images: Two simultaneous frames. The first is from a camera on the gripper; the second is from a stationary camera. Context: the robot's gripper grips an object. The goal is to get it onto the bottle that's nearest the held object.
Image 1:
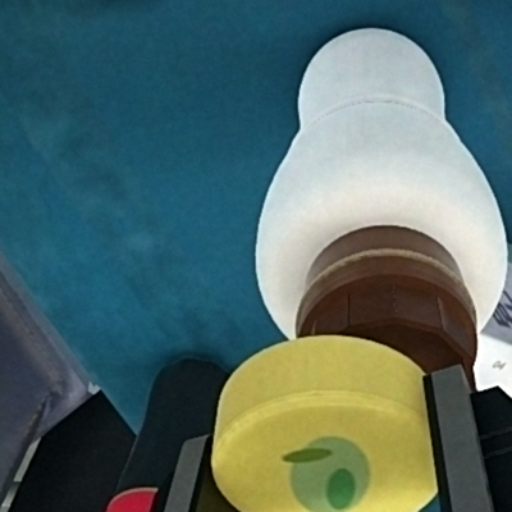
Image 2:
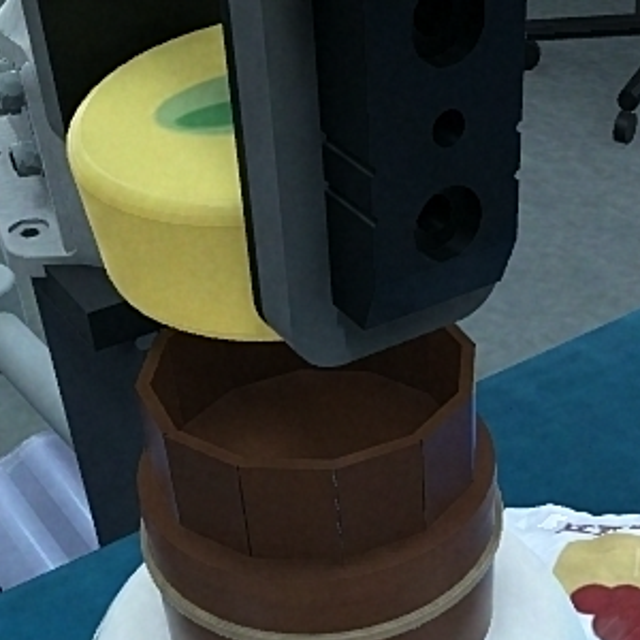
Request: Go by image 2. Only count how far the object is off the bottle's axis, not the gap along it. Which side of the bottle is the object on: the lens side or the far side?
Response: the far side
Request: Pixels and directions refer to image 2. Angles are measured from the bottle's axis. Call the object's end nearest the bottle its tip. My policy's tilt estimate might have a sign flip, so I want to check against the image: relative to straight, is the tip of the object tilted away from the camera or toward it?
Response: The tip is tilted away from the camera.
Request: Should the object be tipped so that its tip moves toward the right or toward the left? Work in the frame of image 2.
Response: Its tip should move toward the left.
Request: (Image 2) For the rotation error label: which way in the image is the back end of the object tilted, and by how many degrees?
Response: Left, 6°
